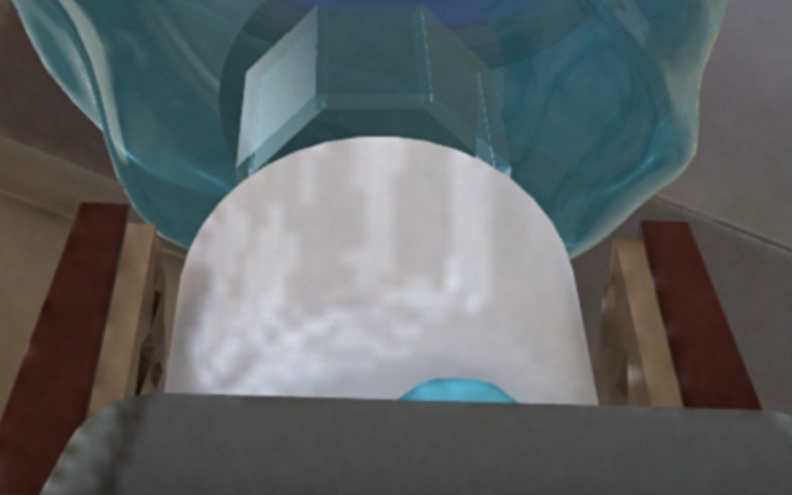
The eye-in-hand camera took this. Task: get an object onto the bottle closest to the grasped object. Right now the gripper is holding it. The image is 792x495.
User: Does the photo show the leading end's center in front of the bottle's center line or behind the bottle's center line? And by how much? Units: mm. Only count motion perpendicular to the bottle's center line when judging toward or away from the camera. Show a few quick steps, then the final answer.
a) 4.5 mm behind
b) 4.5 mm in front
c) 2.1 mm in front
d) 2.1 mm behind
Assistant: Leading end at (377, 314), bottle at (373, 217)
Gap along the axis ≈ 19.4 mm
Pushed straight on, it lands at (372, 195)
Its miss has a component of 21.3 px toward the viewer
Scale that way ≈ 10.02 px/mm
Offset = 21.3 / 10.02 = 2.1 mm
So: c
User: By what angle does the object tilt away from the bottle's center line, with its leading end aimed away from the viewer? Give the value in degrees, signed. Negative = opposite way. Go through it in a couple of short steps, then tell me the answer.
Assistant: If it were straight, the object would be seen about 32° from end-on
It's seen about 32° from end-on
Its back end leans 32 - 32 = 0°
So: 0
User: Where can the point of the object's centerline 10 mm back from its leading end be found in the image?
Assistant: (379, 388)
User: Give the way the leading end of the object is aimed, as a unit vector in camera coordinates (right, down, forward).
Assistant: [-0.02, -0.47, 0.88]
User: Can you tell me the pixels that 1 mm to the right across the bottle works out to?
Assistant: 11.4
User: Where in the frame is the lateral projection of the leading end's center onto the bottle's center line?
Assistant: (378, 337)
